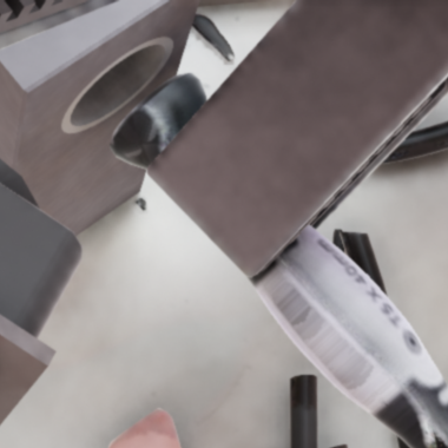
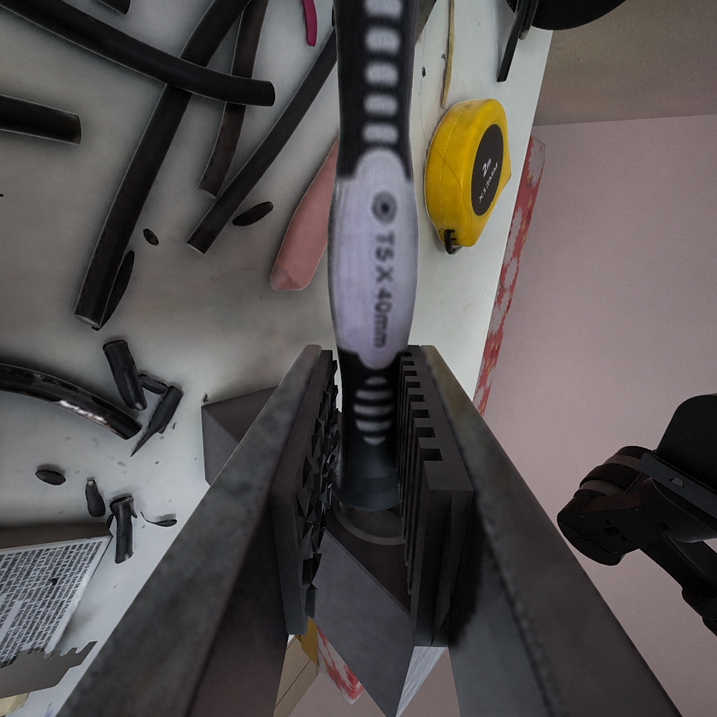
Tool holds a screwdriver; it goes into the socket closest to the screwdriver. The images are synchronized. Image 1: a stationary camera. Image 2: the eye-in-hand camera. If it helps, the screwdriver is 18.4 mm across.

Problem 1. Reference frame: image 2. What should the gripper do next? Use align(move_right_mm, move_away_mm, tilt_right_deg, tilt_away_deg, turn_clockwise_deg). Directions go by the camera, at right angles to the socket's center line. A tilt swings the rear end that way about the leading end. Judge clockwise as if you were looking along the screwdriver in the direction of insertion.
align(3.1, 0.7, 6, 1, 0)
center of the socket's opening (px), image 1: [117, 85]
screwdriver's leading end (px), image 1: [145, 105]
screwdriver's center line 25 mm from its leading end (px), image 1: [250, 218]
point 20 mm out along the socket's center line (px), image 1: [195, 178]
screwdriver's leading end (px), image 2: [369, 485]
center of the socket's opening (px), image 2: [380, 502]
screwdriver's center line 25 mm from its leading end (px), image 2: [371, 385]
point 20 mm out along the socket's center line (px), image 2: [393, 427]
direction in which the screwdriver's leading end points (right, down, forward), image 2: [0.00, 0.93, 0.36]
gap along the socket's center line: 4.7 mm
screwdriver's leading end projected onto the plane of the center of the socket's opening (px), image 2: [367, 501]
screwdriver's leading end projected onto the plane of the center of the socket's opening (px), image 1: [127, 83]
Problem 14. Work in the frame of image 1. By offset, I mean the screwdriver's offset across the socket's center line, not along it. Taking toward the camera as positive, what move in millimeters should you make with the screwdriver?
2.8 mm
